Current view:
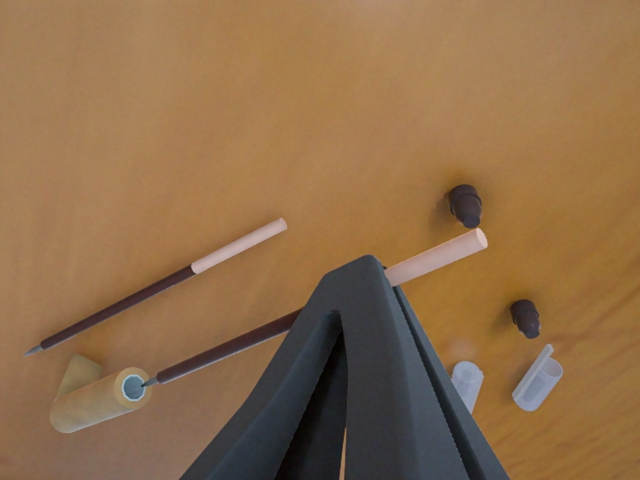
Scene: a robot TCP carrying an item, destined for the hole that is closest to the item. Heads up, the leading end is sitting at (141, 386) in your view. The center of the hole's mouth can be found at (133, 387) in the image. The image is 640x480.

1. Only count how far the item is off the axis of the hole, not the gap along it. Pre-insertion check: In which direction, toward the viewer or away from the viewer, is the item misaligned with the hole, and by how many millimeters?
Away from the viewer, 2 mm
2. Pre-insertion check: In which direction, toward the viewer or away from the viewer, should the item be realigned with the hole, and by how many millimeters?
Toward the viewer, 2 mm
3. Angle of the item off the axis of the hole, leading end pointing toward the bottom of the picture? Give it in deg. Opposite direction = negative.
1
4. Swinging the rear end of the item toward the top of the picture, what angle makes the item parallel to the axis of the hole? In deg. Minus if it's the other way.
-1
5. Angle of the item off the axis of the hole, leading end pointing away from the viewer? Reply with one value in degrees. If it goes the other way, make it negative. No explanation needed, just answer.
0
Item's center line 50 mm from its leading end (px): (242, 342)
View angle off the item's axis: 32°
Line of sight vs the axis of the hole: 32°
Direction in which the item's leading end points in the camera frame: [-0.72, 0.39, 0.58]
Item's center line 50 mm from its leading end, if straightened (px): (244, 345)
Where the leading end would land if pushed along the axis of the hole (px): (140, 386)
